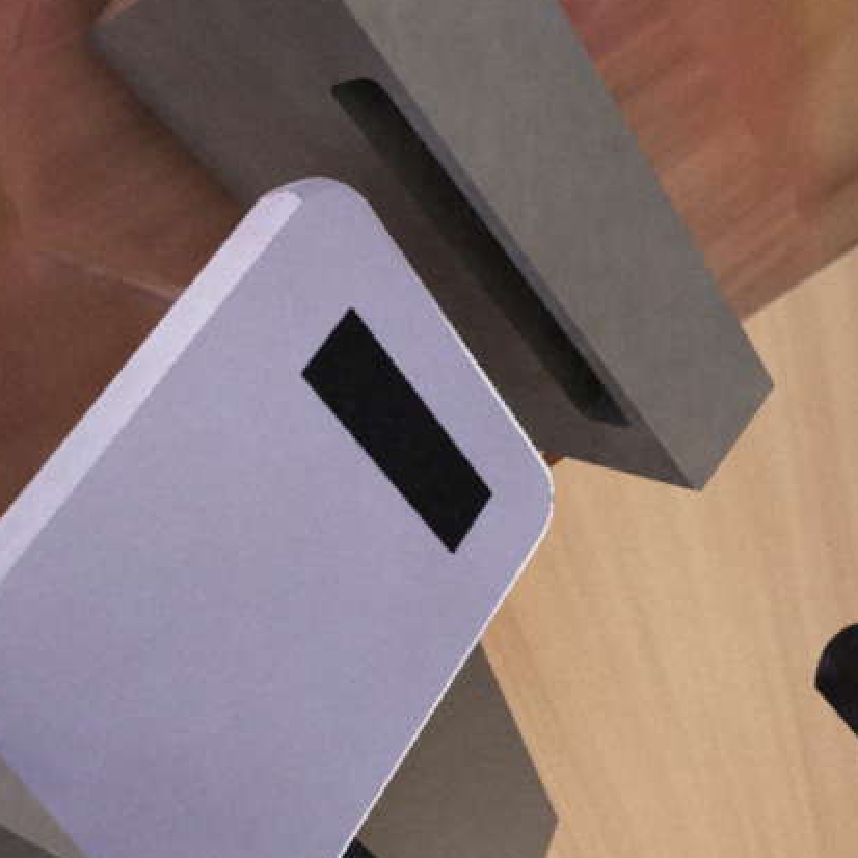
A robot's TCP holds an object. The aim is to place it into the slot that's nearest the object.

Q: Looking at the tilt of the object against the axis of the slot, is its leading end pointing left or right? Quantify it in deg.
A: 0°

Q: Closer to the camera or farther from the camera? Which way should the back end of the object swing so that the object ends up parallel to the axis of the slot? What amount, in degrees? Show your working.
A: If it were straight, the object would be seen about 71° from end-on
It's seen about 60° from end-on
Its back end leans 71 - 60 = 11° closer to the camera, so its leading end points farther from the camera
So: Farther, 11°

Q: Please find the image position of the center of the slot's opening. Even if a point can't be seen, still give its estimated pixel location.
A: (499, 278)

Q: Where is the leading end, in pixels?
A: (448, 346)

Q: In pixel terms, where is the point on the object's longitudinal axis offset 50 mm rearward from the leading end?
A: (285, 576)

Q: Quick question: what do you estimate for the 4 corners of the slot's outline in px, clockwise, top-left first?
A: (326, 87), (374, 73), (637, 430), (585, 419)

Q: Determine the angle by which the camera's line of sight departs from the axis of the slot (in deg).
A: 66°

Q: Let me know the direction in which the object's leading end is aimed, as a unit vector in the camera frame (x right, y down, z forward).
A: [0.55, -0.80, 0.23]

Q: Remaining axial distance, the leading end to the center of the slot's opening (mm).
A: 14.1 mm

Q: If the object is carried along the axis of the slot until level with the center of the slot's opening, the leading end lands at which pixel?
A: (495, 280)

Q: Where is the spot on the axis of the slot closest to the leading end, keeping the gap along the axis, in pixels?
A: (452, 344)

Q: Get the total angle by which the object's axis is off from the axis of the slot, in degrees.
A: 11°
